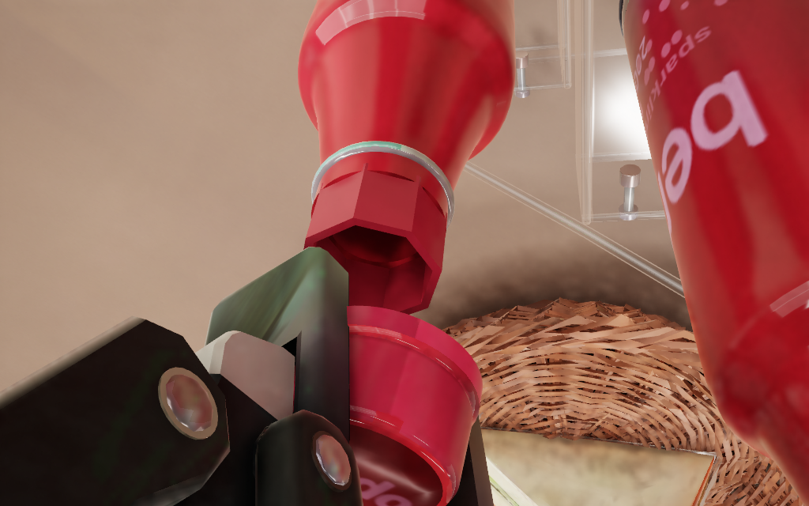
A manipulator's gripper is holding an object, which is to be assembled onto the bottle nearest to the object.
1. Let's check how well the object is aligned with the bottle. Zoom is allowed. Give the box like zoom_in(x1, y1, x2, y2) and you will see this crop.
zoom_in(160, 76, 590, 506)
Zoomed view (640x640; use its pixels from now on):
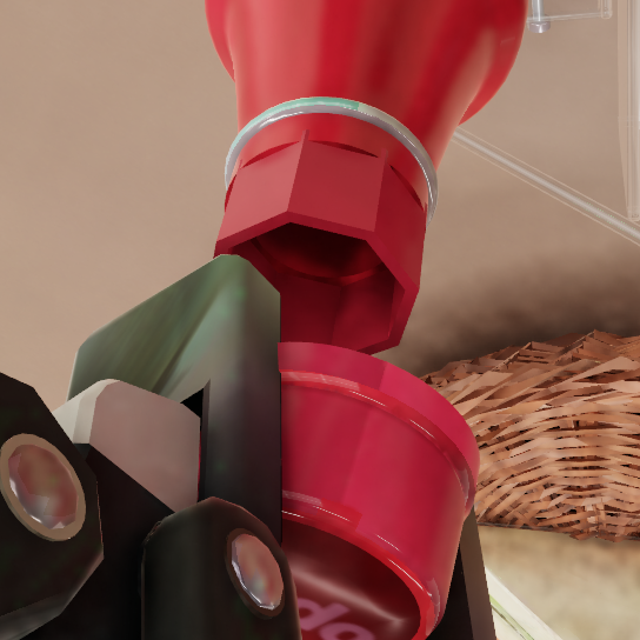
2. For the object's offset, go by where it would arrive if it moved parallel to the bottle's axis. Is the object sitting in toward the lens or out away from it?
out
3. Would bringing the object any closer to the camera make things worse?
No
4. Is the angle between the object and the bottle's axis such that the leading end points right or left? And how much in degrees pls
Right, 8°
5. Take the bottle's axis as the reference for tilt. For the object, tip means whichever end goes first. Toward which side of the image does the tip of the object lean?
Right
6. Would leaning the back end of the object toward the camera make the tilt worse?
No
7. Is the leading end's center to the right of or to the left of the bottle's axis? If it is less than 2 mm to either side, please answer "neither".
Right
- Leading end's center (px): [338, 438]
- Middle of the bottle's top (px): [310, 295]
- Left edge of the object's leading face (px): [201, 398]
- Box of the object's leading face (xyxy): [202, 341, 480, 520]
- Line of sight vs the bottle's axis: 45°
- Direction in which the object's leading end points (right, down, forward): [0.25, -0.70, 0.68]
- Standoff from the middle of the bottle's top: 16.4 mm
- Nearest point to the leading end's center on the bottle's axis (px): [287, 409]
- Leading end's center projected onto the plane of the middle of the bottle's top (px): [355, 323]
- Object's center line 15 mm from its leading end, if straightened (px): [318, 567]
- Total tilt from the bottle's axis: 9°
